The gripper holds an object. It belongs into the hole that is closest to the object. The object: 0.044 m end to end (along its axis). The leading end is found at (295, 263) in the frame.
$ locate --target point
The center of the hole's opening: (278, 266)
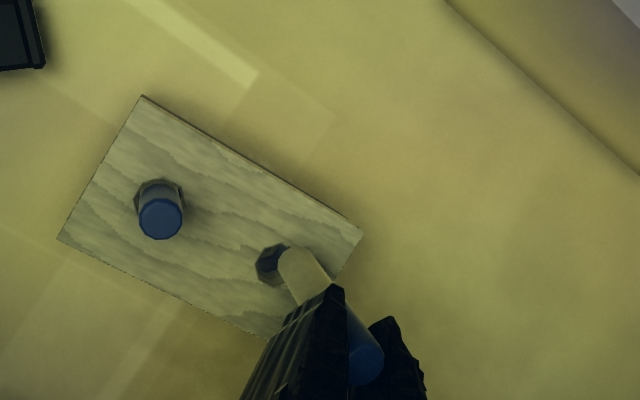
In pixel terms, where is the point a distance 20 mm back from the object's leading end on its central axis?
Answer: (320, 301)
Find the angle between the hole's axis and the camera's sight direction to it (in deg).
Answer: 22
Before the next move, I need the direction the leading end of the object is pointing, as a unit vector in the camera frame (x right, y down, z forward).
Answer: [-0.31, -0.31, 0.90]
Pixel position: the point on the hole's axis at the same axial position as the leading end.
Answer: (280, 269)
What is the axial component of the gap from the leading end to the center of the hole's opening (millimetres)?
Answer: 2.9
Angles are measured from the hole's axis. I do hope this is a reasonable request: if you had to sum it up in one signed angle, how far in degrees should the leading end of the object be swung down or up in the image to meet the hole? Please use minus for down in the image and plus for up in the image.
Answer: -7°
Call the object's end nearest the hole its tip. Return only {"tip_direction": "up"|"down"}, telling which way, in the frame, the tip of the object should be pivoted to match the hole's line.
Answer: {"tip_direction": "down"}
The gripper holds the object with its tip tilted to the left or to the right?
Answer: The tip is tilted to the left.
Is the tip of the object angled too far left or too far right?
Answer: Too far left
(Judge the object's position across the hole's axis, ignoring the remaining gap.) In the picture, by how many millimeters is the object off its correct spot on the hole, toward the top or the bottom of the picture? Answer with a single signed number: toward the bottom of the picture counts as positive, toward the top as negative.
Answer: -1.4 mm
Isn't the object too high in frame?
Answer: Yes
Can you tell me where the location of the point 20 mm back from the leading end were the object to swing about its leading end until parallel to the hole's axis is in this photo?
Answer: (317, 292)
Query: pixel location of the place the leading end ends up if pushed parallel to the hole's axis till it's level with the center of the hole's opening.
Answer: (292, 259)
